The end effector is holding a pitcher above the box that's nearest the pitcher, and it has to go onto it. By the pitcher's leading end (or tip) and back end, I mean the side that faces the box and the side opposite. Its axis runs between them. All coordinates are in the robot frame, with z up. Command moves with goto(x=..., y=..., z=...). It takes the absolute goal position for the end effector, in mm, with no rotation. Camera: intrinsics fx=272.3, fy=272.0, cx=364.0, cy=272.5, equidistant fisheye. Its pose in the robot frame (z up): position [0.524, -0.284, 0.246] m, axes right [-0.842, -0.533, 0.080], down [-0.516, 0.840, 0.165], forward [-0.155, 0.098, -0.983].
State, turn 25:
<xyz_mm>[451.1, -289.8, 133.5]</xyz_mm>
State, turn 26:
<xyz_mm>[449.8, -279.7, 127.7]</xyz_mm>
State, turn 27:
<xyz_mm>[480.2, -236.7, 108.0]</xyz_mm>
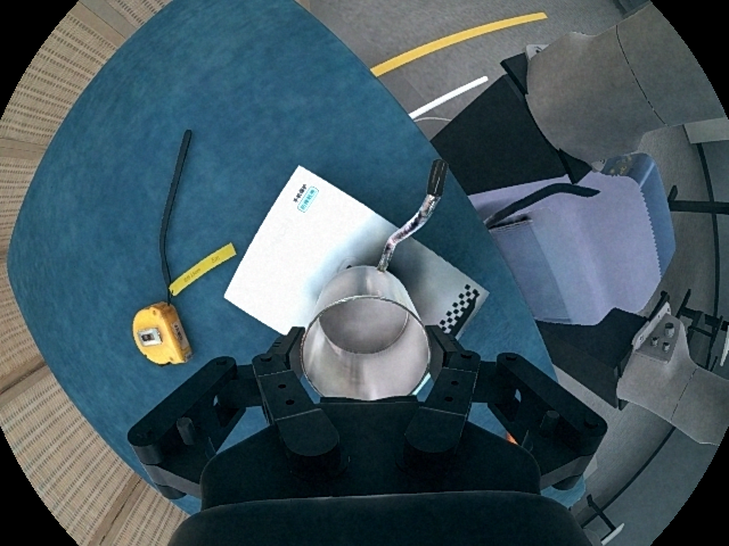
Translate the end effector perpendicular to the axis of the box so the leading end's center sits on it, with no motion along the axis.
goto(x=487.9, y=-244.5, z=108.0)
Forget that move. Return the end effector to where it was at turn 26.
goto(x=449.8, y=-279.7, z=127.7)
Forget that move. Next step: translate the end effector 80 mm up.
goto(x=480.2, y=-236.7, z=188.0)
